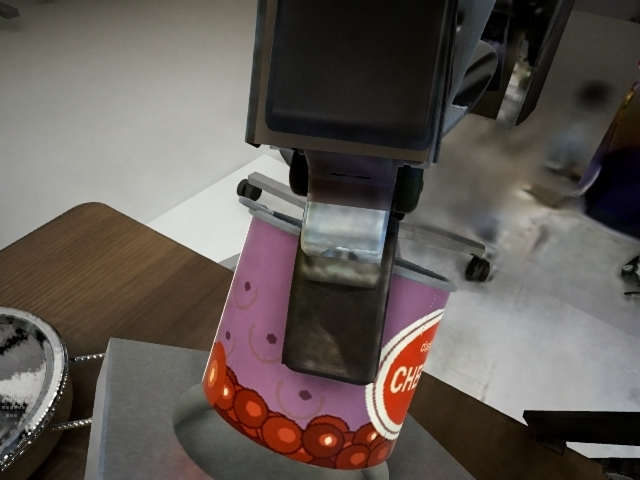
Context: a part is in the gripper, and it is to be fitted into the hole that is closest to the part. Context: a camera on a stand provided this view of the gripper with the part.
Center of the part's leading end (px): (296, 407)
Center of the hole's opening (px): (283, 432)
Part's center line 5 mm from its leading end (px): (301, 392)
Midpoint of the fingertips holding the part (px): (339, 355)
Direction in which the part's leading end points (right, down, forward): [-0.35, 0.93, 0.06]
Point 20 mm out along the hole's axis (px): (304, 370)
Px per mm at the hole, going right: 3.4
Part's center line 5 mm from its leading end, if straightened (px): (301, 392)
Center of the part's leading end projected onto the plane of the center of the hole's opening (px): (291, 422)
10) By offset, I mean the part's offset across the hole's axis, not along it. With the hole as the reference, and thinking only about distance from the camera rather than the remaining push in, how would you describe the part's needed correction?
Closer to the camera
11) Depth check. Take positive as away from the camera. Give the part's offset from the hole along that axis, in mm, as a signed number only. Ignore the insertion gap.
+7.8
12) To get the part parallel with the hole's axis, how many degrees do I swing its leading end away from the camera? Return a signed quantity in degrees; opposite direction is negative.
1
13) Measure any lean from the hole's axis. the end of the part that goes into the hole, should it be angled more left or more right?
right
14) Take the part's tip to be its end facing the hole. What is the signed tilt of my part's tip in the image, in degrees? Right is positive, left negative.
-2°
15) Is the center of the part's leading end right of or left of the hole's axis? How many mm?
Right, 1.3 mm
